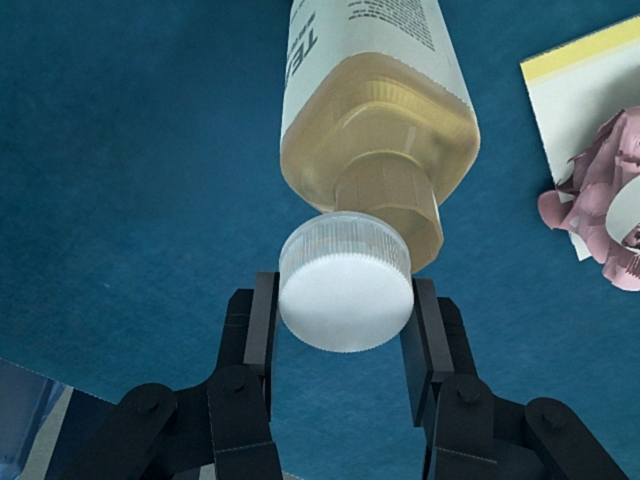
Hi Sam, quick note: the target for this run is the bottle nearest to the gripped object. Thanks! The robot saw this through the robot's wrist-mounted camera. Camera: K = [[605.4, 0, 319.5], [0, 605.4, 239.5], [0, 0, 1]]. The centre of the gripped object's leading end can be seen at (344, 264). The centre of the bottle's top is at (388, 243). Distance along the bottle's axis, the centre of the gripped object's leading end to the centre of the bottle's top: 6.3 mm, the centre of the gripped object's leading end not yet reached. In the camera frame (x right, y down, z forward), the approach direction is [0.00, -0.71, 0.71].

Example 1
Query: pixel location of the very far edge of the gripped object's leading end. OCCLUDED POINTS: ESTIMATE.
(349, 312)
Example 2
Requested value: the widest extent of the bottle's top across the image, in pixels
109 px
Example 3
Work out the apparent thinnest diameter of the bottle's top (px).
75 px
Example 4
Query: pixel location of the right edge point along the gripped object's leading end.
(409, 259)
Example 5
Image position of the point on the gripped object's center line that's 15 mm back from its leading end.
(345, 299)
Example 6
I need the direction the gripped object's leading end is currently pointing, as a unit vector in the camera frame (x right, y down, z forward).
[0.01, -0.59, 0.80]
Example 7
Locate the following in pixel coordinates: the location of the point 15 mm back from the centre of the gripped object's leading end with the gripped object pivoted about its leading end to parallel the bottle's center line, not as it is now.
(345, 305)
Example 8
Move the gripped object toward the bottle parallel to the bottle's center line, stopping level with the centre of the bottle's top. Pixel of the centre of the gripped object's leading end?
(343, 249)
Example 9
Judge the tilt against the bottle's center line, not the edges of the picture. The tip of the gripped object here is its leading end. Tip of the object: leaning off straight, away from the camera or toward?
Away
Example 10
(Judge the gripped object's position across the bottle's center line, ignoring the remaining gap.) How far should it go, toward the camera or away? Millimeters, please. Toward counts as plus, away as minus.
+1.0 mm
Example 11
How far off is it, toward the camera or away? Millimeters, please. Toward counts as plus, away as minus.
-1.0 mm
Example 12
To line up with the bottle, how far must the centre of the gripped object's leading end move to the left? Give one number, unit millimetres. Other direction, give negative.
-13.4
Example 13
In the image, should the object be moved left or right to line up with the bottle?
Right
